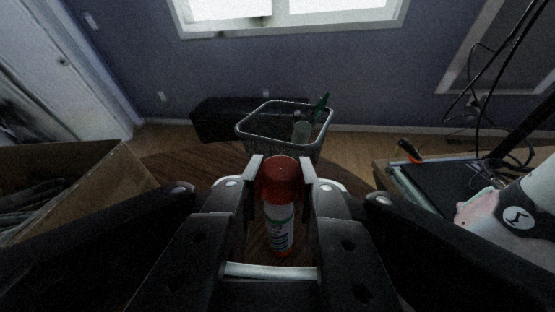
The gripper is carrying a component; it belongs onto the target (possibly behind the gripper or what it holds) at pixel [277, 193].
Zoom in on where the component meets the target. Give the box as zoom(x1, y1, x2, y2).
zoom(230, 140, 330, 240)
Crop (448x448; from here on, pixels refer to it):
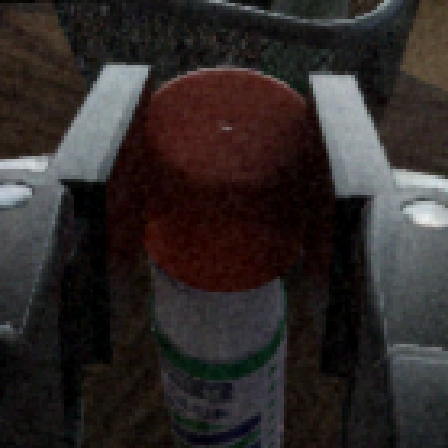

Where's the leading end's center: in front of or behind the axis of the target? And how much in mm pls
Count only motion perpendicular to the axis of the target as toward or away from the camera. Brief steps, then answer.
Leading end at (223, 221), target at (214, 239)
Gap along the axis ≈ 12.2 mm
Pushed straight on, it lands at (225, 266)
Its miss has a component of 27.8 px toward the viewer
Scale that way ≈ 4.89 px/mm
Offset = 27.8 / 4.89 = 5.7 mm
=> in front, 5.7 mm

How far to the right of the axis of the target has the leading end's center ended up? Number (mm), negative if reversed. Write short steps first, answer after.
Leading end at (223, 221), target at (214, 239)
Gap along the axis ≈ 12.2 mm
Pushed straight on, it lands at (225, 266)
Its miss has a component of 9.8 px to the right
Scale that way ≈ 5.82 px/mm
Offset = 9.8 / 5.82 = 1.7 mm
=> +1.7

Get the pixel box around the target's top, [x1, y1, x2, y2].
[147, 187, 281, 299]

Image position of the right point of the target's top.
(281, 235)

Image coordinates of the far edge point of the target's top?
(211, 187)

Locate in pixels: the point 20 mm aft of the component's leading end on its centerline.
(227, 130)

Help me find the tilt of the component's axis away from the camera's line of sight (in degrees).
38 degrees
